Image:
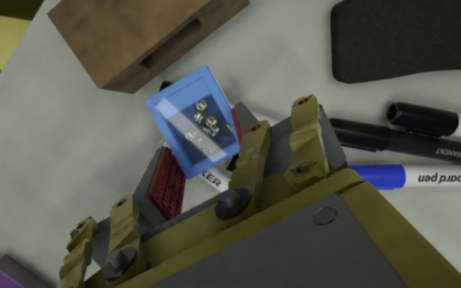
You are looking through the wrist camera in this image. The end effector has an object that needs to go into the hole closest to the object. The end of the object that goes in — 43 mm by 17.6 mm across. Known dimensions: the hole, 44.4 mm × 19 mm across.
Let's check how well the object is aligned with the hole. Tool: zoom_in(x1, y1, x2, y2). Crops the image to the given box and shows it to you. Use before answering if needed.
zoom_in(50, 0, 300, 250)
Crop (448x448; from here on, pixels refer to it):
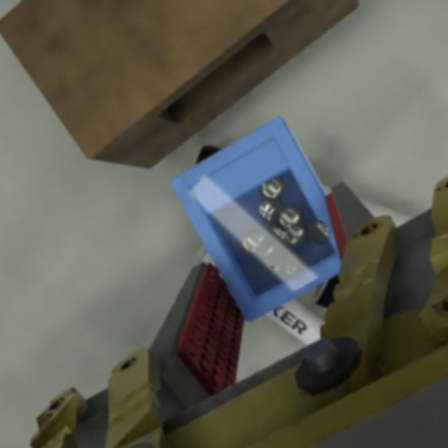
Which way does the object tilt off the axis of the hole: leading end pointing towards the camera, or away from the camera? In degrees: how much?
Away, 1 degree
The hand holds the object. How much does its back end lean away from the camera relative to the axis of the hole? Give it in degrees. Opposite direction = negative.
-1
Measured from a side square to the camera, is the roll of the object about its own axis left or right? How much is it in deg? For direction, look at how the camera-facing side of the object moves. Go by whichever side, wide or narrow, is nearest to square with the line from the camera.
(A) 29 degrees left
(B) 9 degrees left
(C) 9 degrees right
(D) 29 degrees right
B
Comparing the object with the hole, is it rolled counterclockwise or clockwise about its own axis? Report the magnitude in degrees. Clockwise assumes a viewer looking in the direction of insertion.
Clockwise, 3 degrees
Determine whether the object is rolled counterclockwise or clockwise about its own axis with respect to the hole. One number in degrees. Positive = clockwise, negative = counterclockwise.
3
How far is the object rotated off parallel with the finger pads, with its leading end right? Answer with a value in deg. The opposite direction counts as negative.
0
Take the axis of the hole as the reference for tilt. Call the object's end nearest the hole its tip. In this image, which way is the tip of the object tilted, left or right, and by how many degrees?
Right, 6 degrees
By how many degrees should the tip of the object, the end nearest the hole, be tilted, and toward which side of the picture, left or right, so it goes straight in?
6° to the left
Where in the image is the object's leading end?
x=229, y=151
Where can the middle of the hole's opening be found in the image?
x=218, y=80
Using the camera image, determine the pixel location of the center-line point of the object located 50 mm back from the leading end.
x=301, y=280
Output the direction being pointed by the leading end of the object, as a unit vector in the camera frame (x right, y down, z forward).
[-0.48, -0.88, 0.02]
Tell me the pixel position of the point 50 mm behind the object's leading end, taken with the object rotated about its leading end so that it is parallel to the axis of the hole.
x=314, y=272
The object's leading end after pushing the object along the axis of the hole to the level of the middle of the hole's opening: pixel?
x=192, y=97
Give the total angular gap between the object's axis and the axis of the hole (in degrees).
6 degrees
